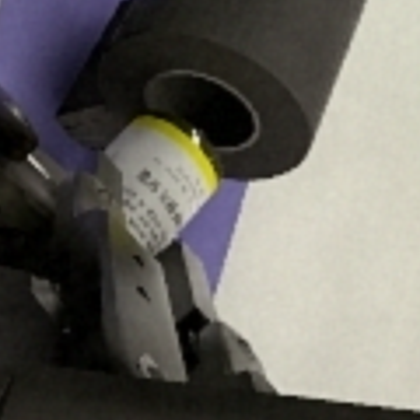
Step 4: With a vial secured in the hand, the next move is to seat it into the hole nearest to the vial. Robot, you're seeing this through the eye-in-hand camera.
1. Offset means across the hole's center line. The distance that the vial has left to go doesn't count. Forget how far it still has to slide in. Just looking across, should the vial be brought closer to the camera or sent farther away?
closer

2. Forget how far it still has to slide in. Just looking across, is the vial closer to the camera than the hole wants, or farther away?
farther away

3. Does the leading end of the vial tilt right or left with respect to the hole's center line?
right

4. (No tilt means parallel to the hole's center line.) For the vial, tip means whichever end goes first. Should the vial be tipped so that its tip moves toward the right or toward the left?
Its tip should move toward the left.
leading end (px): (181, 146)
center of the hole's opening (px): (200, 112)
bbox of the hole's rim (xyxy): [149, 74, 254, 148]
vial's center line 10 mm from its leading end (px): (155, 176)
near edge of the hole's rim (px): (215, 82)
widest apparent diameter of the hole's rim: 112 px
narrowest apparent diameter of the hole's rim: 64 px
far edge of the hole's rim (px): (188, 140)
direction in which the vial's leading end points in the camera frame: [0.62, -0.67, 0.40]
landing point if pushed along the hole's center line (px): (194, 119)
